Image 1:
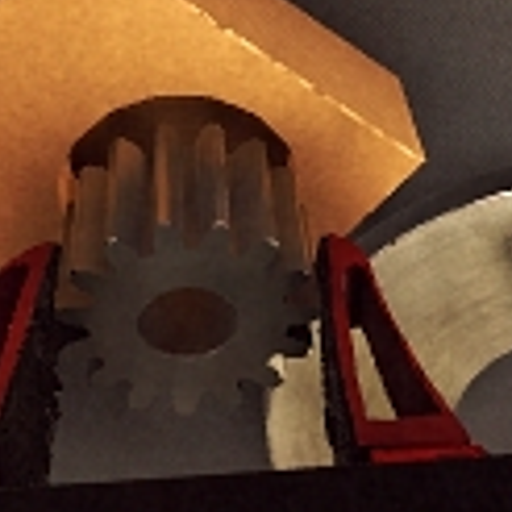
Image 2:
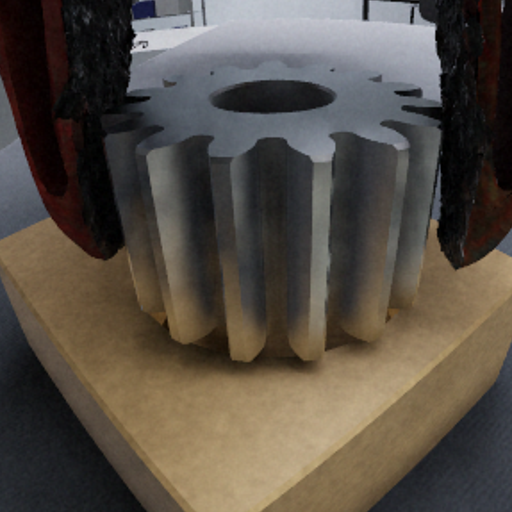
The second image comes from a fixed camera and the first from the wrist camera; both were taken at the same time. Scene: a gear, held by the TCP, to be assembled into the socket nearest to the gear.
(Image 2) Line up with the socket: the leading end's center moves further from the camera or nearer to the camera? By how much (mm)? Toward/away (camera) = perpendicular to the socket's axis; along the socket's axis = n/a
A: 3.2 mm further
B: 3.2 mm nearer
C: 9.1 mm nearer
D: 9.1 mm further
A
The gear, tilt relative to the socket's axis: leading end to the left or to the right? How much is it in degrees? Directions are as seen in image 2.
0°
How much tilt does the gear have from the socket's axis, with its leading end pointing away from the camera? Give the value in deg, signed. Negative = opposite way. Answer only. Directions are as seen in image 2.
1
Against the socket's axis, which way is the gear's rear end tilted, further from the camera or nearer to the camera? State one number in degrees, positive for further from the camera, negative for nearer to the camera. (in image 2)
-1
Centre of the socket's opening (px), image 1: [180, 195]
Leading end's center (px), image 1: [185, 216]
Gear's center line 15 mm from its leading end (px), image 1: [187, 277]
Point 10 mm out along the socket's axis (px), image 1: [180, 232]
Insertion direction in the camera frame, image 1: [-0.04, -0.47, 0.88]
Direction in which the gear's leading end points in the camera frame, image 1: [-0.05, -0.49, 0.87]
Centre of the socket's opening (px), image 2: [274, 261]
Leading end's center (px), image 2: [276, 261]
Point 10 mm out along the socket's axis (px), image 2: [272, 204]
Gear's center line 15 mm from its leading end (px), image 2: [274, 168]
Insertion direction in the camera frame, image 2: [0.05, 0.73, 0.68]
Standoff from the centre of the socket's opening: 2.1 mm
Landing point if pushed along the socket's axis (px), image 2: [277, 273]
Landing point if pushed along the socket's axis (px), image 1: [185, 209]
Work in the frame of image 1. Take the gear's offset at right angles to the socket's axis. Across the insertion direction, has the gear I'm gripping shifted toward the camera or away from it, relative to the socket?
It has shifted away from the camera.
